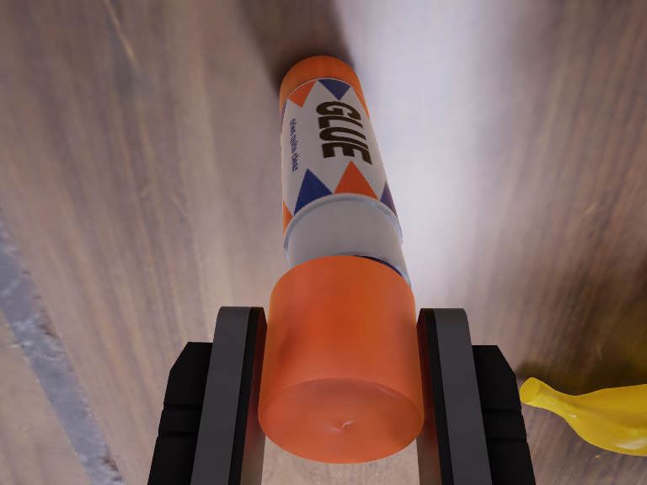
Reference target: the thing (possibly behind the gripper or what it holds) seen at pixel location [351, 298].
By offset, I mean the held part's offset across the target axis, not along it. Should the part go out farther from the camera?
Yes

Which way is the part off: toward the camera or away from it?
Toward the camera, 5.4 mm.

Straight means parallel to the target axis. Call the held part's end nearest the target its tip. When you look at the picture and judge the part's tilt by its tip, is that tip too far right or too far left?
The tip is too far right.

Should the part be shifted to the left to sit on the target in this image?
No

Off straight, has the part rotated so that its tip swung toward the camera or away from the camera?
Toward the camera

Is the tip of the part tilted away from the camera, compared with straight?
No
